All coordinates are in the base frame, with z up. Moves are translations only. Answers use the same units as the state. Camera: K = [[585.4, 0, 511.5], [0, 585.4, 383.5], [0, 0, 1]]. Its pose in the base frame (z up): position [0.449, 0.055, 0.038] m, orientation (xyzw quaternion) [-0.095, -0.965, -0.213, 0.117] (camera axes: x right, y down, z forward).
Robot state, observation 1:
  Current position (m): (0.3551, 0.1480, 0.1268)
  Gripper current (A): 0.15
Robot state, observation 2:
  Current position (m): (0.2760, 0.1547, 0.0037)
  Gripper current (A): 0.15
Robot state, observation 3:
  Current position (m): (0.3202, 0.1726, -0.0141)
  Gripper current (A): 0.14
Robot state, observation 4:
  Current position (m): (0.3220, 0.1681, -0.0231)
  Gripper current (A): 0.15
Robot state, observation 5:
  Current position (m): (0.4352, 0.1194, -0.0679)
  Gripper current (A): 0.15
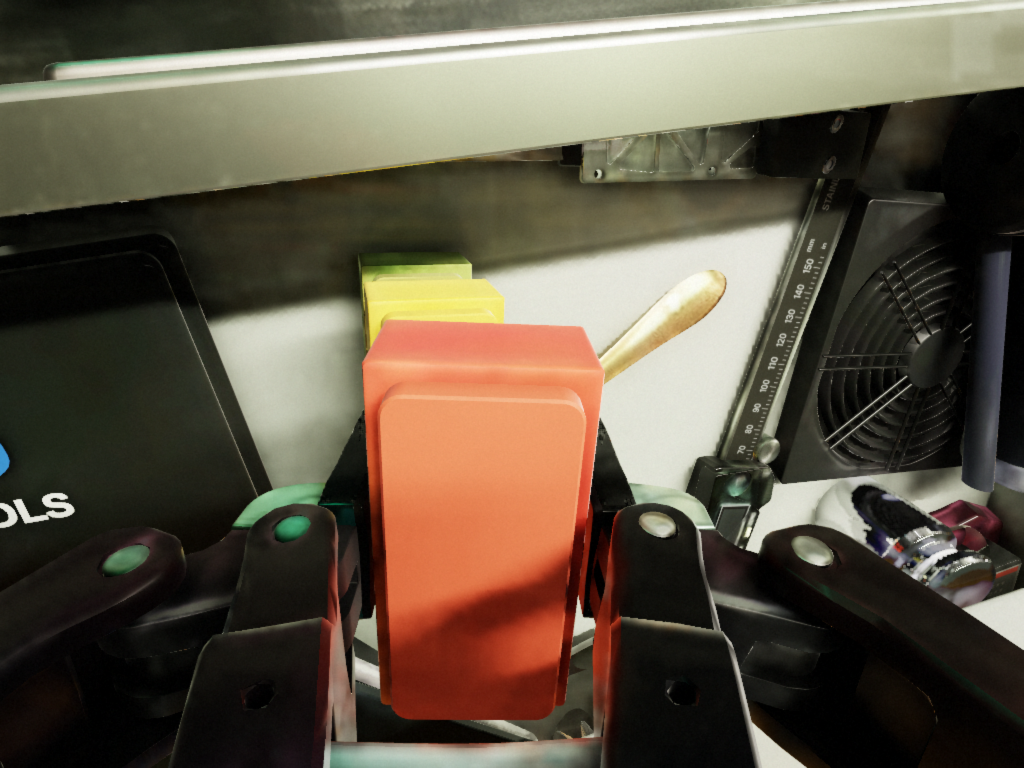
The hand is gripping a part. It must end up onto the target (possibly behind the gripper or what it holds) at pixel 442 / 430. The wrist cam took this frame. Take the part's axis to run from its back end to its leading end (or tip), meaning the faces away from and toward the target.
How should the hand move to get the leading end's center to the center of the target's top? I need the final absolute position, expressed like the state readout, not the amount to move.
(0.4372, 0.1269, -0.1065)

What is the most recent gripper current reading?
0.15 A

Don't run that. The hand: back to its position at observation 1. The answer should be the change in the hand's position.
(-0.0801, 0.0286, 0.1947)
